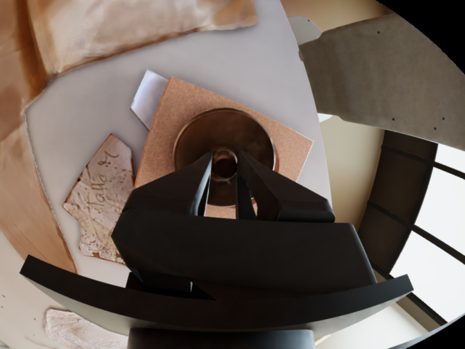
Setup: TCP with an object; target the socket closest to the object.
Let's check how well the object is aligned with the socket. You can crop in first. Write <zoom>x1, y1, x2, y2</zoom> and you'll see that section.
<zoom>120, 0, 360, 240</zoom>
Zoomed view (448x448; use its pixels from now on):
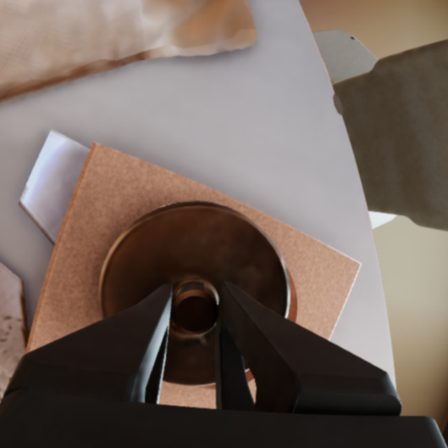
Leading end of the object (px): (194, 290)
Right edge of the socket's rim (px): (297, 311)
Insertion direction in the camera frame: [-0.32, -0.32, 0.89]
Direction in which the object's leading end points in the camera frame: [-0.05, -0.35, 0.93]
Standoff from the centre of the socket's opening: 11 mm
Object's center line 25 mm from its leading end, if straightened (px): (216, 309)
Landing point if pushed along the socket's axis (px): (186, 284)
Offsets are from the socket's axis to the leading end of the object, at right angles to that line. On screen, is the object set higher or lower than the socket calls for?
higher
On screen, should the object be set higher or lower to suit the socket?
lower
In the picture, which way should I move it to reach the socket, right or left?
right
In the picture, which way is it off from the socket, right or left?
left
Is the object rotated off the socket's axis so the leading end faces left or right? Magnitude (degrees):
Right, 16°
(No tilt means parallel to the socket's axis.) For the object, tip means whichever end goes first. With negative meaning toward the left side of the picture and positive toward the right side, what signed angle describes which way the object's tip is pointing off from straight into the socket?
+16°
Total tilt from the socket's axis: 16°
